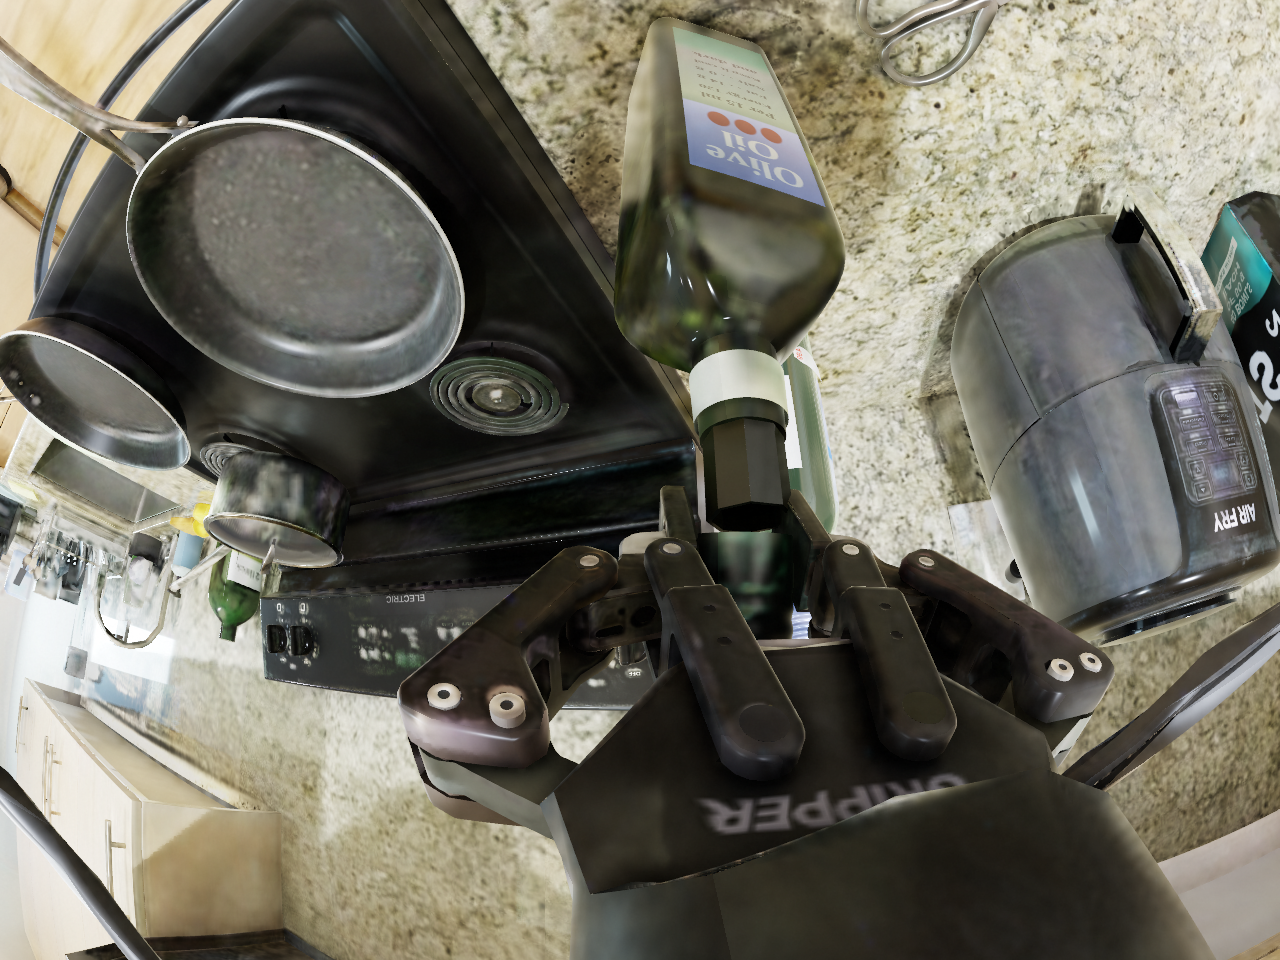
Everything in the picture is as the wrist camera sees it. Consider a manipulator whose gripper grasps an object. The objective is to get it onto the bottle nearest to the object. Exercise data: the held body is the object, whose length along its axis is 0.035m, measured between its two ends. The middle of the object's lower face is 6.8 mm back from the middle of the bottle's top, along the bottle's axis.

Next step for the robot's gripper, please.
Swing the object's back end 4 degrees to the right and 14 degrees nearer to the camera, pivoting on its leading end. Shift the object 3 mm to the right and 4 mm further from the camera. Then slide it straight on.
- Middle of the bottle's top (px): (749, 518)
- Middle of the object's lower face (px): (738, 537)
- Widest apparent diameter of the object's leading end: 109 px
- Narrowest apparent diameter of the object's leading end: 11 px
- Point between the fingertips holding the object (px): (728, 516)
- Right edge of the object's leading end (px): (793, 536)
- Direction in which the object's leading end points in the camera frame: [0.03, -0.98, 0.20]
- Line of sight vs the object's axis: 84 degrees
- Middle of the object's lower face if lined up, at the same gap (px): (751, 540)
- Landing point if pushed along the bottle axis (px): (737, 514)
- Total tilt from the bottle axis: 15 degrees
